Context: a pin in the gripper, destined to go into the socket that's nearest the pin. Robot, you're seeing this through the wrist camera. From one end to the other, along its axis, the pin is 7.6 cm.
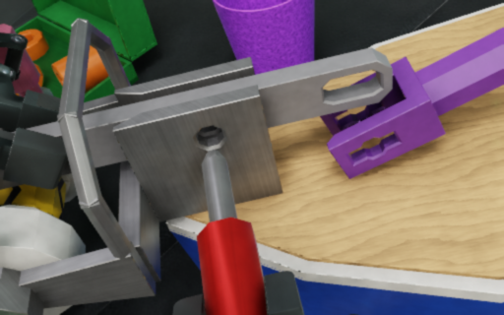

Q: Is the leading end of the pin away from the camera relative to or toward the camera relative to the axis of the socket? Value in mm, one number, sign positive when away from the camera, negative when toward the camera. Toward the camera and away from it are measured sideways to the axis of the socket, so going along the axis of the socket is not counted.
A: -1.7
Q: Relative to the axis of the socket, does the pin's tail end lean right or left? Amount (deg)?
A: Right, 2 deg
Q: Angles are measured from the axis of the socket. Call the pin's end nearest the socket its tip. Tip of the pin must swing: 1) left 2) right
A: 2
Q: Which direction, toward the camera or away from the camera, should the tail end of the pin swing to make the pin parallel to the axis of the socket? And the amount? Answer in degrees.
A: Toward, 1 deg
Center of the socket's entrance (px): (210, 138)
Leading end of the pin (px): (212, 153)
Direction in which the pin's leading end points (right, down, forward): [-0.16, -0.71, 0.68]
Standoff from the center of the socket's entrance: 9.5 mm
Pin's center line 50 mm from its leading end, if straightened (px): (228, 284)
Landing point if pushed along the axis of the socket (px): (210, 134)
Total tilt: 2 deg
